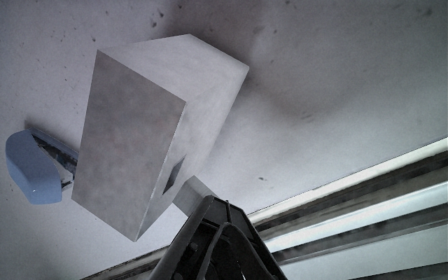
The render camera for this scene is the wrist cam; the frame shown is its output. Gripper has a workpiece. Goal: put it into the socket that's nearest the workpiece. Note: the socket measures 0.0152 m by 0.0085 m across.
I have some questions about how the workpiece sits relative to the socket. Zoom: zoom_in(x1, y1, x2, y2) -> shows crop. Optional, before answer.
zoom_in(120, 130, 220, 230)
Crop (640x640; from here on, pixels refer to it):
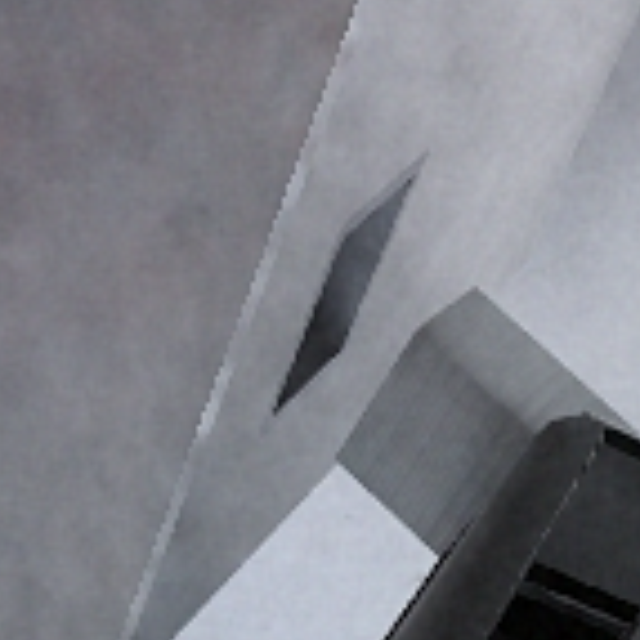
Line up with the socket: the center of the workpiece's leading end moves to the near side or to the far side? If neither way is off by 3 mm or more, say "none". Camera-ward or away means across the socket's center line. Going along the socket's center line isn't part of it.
none
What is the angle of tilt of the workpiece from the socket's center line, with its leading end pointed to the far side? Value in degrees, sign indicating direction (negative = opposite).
1
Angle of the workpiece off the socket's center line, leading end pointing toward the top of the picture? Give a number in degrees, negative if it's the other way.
10
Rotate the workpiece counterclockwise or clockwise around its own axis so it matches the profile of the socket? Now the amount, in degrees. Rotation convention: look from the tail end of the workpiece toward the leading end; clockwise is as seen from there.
Counterclockwise, 1°
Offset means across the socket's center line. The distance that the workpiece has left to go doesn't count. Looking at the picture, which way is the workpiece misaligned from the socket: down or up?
Down
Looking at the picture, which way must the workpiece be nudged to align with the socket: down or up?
Up
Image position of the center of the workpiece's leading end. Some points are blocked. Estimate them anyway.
(402, 375)
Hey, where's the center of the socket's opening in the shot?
(342, 297)
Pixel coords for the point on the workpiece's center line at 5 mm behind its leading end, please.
(463, 431)
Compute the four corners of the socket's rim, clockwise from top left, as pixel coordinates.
(342, 238), (415, 173), (342, 349), (269, 420)
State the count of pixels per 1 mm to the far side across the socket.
3.7
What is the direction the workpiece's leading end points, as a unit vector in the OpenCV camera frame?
[-0.75, -0.64, 0.19]
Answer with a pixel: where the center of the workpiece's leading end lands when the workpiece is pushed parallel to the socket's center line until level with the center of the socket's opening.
(323, 324)
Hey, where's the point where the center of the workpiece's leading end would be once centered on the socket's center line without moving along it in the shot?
(420, 347)
